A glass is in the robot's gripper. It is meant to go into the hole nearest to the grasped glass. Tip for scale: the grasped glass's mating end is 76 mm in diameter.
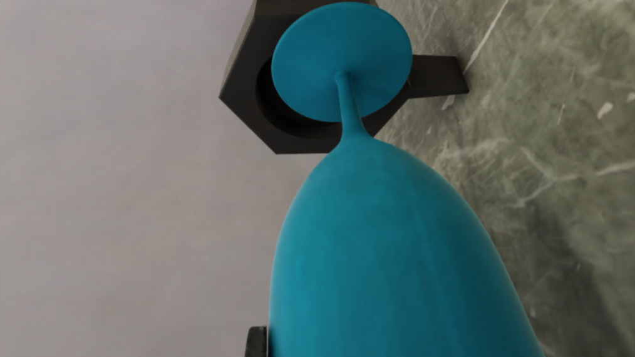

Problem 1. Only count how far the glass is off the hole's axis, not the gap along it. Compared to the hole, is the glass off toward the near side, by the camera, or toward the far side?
Toward the near side, 33.5 mm.
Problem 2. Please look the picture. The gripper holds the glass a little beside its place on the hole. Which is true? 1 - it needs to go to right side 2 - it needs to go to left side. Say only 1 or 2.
2
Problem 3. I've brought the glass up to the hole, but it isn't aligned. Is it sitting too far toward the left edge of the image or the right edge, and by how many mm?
The right edge, 15.9 mm
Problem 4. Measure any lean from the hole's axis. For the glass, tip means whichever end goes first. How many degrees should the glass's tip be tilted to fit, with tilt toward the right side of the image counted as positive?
4.6°
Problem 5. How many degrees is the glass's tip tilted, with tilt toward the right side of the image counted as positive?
-4.6°
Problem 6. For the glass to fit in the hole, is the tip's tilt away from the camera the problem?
No
